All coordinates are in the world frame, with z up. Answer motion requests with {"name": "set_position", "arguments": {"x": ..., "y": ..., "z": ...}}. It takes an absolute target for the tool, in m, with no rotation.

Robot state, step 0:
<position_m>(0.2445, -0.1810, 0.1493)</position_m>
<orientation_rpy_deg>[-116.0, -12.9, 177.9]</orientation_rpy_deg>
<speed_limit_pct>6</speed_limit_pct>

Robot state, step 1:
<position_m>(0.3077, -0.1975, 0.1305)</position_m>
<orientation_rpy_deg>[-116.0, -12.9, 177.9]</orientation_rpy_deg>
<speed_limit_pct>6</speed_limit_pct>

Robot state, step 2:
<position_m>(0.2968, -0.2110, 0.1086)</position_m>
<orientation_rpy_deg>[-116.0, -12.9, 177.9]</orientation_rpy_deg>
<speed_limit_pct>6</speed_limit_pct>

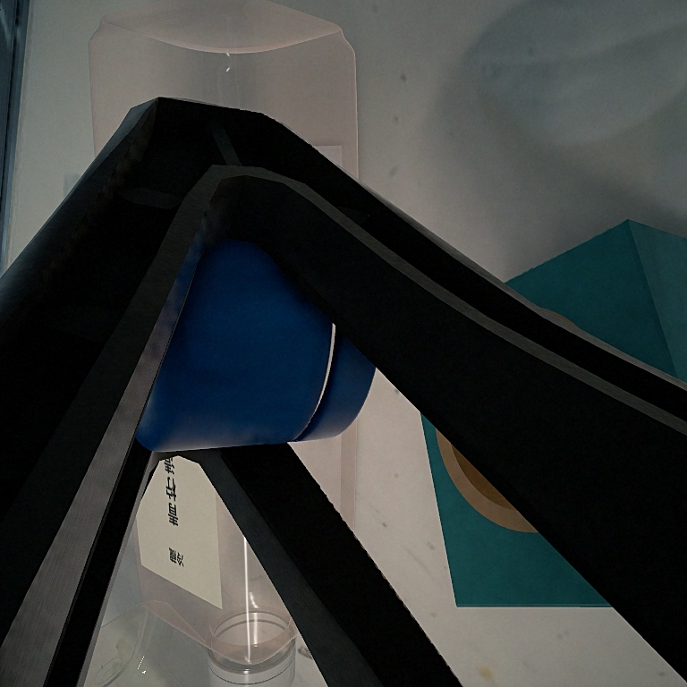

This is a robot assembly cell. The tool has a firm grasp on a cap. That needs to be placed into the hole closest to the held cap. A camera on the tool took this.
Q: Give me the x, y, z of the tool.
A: (0.2968, -0.2110, 0.1086)
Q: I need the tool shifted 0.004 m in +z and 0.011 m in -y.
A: {"name": "set_position", "arguments": {"x": 0.2968, "y": -0.2220, "z": 0.1126}}
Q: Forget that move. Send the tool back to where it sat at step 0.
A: {"name": "set_position", "arguments": {"x": 0.2445, "y": -0.1810, "z": 0.1493}}
